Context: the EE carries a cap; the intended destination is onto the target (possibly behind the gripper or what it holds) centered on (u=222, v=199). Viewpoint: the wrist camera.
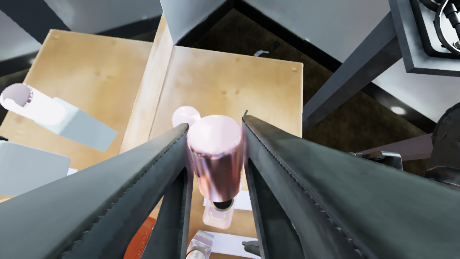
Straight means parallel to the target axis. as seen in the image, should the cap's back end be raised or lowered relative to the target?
it should be lowered.

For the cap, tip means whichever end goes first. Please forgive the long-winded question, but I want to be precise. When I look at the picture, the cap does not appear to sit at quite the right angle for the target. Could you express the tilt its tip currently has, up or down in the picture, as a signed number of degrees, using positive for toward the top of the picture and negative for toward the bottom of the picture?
-27°

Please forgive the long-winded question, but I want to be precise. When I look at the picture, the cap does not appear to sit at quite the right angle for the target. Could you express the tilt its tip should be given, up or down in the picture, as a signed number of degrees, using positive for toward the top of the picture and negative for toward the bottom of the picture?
+27°

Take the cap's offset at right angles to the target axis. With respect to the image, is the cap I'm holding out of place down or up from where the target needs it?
up

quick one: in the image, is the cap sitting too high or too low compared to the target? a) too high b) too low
a

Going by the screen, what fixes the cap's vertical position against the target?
Bring it lower

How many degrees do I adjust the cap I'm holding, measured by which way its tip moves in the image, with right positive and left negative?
-4°

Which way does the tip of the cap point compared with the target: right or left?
Right

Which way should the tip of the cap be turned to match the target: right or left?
Left

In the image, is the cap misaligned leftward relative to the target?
Yes

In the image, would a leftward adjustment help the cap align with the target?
No

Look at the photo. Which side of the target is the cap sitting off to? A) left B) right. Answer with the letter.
A
